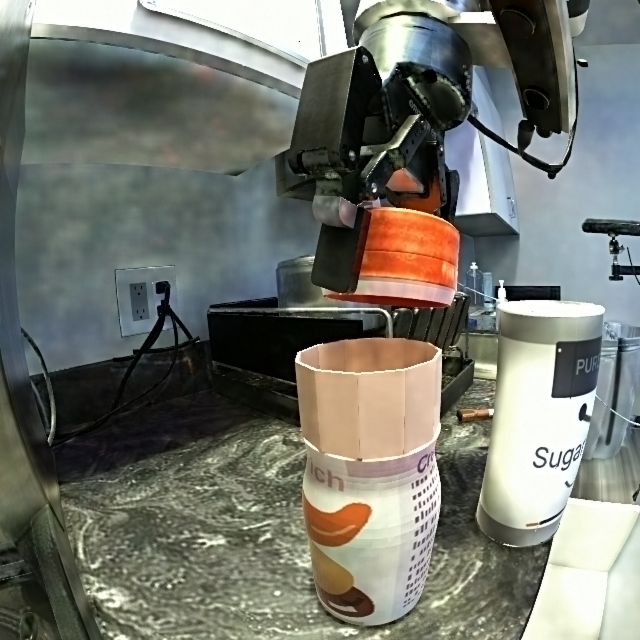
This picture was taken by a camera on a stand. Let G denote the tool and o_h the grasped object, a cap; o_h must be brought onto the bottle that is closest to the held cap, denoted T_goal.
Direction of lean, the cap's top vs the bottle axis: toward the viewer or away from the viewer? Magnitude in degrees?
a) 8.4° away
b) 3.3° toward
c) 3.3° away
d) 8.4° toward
a

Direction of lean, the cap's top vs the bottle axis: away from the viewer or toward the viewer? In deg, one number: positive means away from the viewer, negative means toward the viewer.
8.4

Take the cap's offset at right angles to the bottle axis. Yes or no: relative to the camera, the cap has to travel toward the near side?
Yes

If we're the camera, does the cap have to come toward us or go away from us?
toward us

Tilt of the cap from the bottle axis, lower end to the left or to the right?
left
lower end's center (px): (386, 301)
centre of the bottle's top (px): (368, 351)
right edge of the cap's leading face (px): (449, 306)
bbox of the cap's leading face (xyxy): [322, 293, 450, 307]
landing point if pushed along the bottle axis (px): (388, 338)
